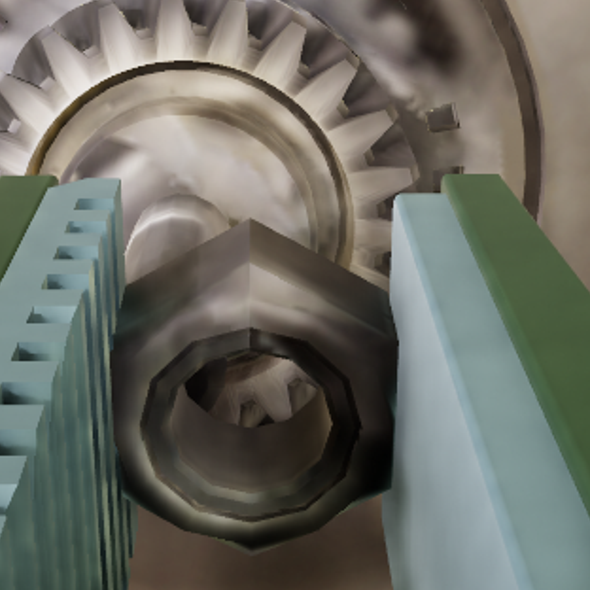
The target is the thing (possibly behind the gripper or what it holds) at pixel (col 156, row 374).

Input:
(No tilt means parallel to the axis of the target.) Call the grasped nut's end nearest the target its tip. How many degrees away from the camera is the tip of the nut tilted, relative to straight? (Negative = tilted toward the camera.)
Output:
-7°
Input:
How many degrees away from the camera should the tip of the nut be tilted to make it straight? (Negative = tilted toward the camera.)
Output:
7°
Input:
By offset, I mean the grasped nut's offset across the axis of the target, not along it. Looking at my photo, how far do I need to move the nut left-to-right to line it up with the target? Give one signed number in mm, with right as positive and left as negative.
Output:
-6.0 mm
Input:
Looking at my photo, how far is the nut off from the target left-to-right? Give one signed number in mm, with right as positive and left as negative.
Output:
+6.0 mm
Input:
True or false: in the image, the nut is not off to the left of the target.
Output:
True
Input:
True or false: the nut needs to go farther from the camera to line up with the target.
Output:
True
